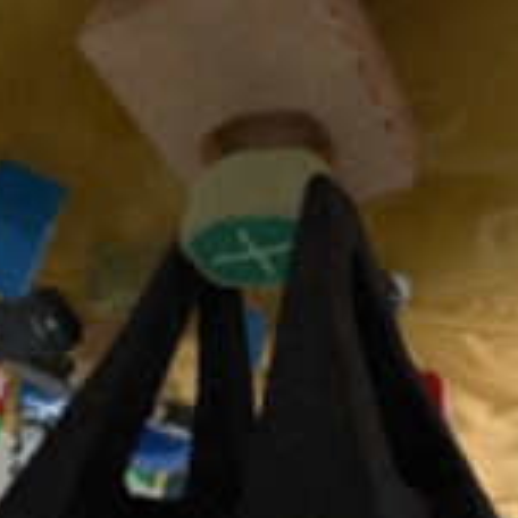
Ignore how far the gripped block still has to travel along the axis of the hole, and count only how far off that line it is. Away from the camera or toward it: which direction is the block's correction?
Away from the camera.
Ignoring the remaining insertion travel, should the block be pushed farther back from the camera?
Yes.
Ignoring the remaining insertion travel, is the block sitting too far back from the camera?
No.
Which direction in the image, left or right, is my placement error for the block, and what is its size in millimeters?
Right, 1.7 mm
